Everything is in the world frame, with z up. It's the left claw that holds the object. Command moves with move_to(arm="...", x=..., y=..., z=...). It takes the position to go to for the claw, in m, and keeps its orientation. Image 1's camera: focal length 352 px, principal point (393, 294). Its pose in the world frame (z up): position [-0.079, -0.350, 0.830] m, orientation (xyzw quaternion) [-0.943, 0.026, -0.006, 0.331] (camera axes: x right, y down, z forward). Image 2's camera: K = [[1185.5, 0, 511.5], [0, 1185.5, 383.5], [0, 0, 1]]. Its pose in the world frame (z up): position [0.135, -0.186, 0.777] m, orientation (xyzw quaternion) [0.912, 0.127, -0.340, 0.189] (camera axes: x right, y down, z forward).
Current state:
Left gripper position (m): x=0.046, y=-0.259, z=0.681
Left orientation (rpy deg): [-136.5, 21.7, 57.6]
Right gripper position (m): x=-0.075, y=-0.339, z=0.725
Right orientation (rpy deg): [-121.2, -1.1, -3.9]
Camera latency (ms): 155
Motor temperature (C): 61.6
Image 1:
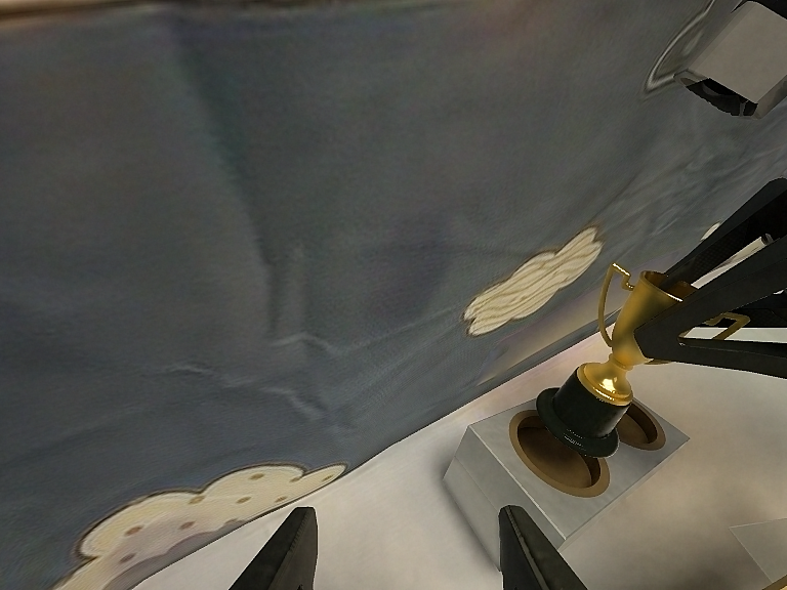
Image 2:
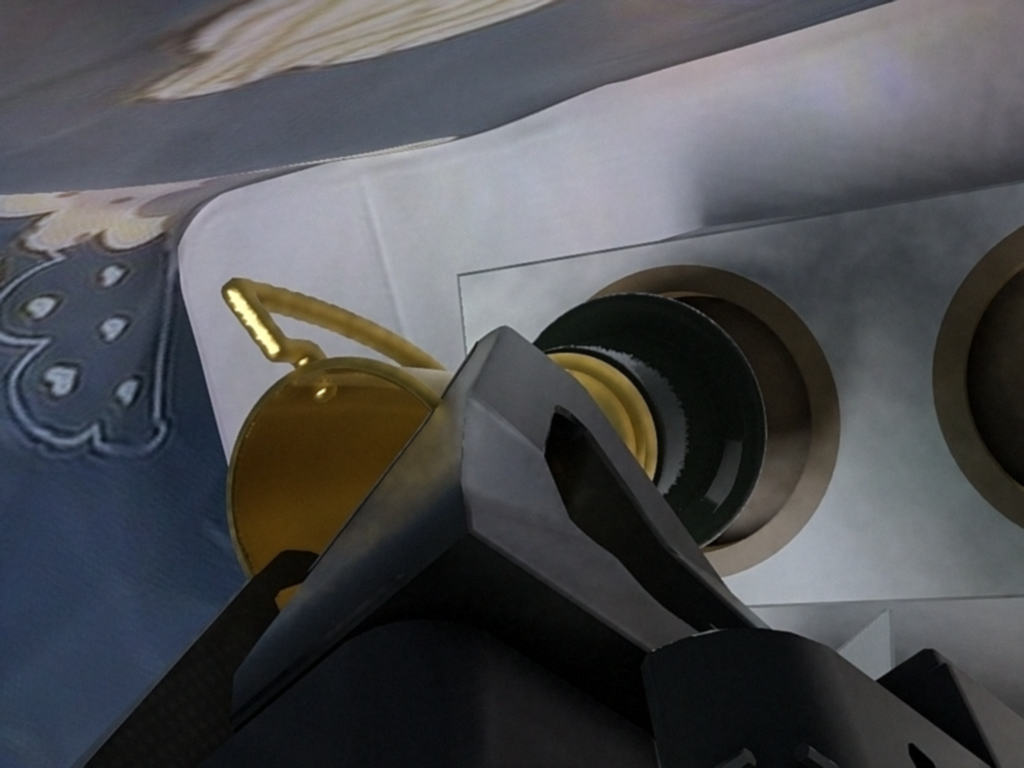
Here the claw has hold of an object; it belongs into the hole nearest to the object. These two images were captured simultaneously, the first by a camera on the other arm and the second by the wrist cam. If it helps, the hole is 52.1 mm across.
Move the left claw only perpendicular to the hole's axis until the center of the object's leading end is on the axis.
move_to(arm="left", x=0.047, y=-0.258, z=0.681)

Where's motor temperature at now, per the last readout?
61.6 C
